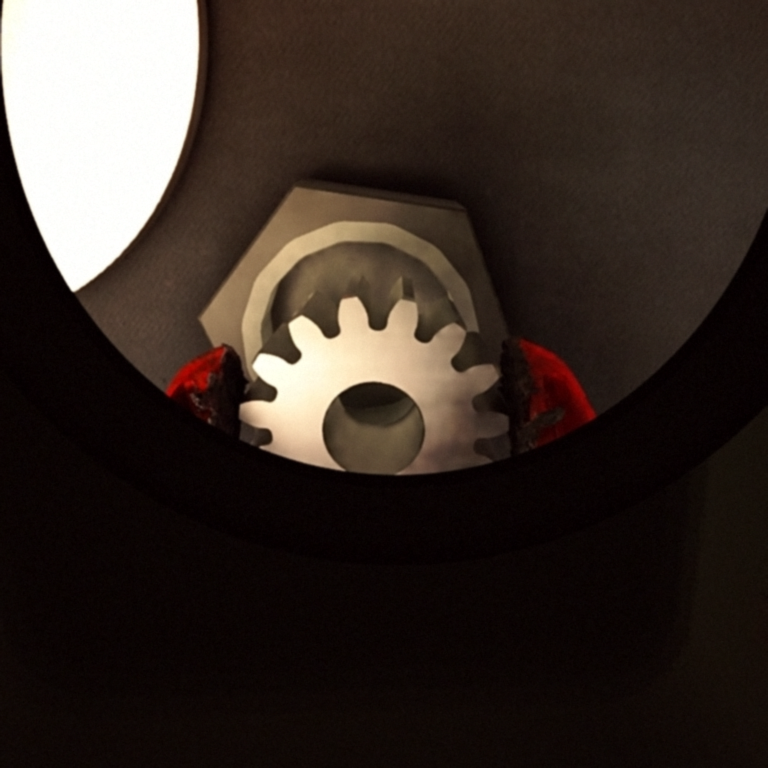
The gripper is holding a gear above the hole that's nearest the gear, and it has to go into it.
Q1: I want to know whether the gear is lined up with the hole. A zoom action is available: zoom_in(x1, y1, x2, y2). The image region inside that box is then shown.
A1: zoom_in(180, 190, 580, 590)
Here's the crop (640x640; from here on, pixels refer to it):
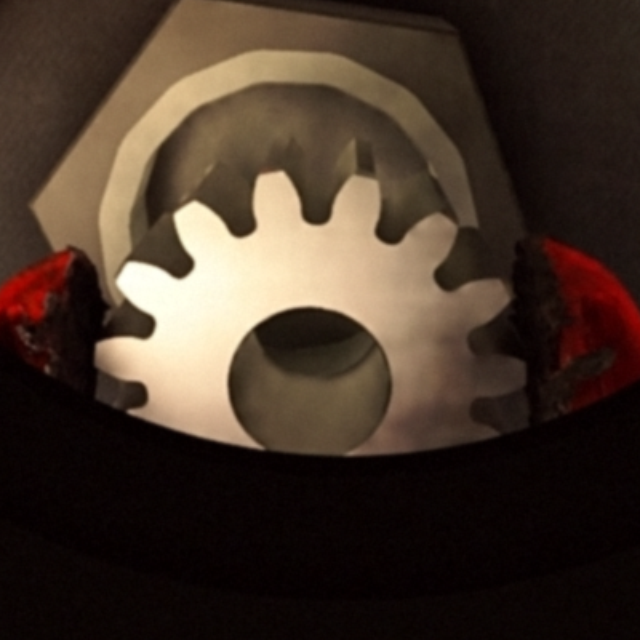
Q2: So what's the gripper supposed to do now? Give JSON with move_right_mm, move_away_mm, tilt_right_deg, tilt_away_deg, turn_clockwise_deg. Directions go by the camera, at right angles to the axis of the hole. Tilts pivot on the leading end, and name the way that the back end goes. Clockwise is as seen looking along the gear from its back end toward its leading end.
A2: {"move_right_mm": -3.8, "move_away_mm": -2.3, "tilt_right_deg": 2, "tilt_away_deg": 4, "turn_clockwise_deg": 0}
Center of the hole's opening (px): (289, 241)
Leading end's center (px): (315, 314)
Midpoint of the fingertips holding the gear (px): (312, 291)
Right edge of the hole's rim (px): (448, 248)
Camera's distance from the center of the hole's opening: 15.2 cm
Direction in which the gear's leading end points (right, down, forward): [0.01, -0.27, 0.96]
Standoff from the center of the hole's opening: 22.5 mm
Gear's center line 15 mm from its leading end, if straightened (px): (315, 362)
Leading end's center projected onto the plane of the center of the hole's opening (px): (315, 259)
